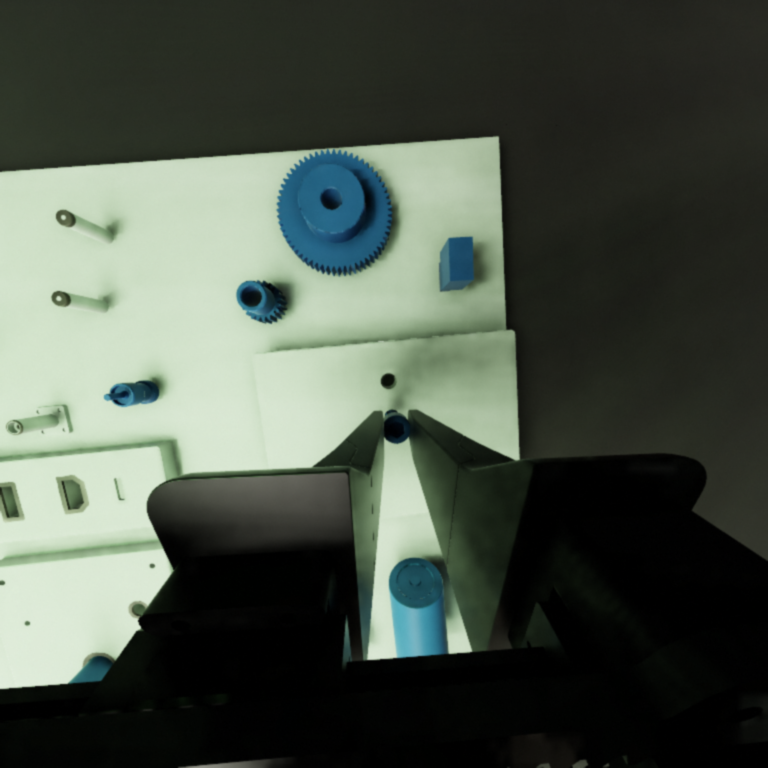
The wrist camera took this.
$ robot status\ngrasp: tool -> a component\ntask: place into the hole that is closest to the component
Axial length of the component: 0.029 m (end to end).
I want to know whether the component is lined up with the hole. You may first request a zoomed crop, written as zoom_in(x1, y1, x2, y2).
zoom_in(330, 360, 450, 480)
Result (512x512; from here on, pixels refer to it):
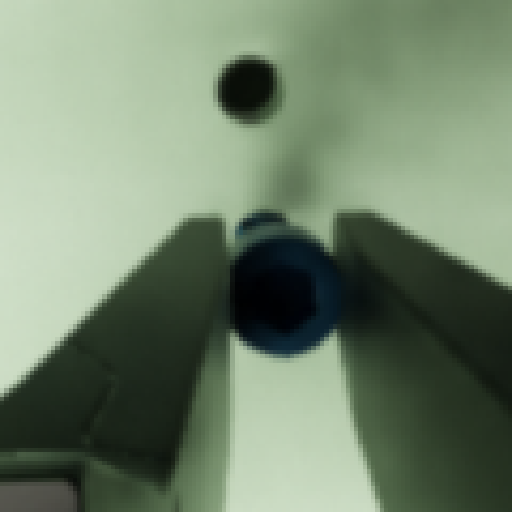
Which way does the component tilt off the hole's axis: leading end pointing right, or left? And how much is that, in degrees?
0°
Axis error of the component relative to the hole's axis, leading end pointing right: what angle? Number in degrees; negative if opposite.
0
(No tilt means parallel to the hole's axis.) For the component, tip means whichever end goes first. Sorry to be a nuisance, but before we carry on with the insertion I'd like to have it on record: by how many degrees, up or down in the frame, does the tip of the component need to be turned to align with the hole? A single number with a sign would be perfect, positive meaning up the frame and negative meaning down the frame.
+2°
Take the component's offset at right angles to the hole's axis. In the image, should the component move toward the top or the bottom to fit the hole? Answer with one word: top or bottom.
top
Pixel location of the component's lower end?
(263, 241)
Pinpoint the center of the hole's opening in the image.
(250, 90)
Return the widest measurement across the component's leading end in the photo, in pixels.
63 px
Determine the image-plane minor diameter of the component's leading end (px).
61 px
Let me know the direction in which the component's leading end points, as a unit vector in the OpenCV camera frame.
[-0.03, -0.07, 1.00]
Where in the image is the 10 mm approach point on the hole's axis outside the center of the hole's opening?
(255, 97)
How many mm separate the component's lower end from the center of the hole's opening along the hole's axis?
Unclear when looking along the axis: about 0 to 9 mm. A look from the side would settle it.
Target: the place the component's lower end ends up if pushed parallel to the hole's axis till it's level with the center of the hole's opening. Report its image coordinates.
(260, 230)
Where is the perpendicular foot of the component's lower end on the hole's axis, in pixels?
(253, 94)
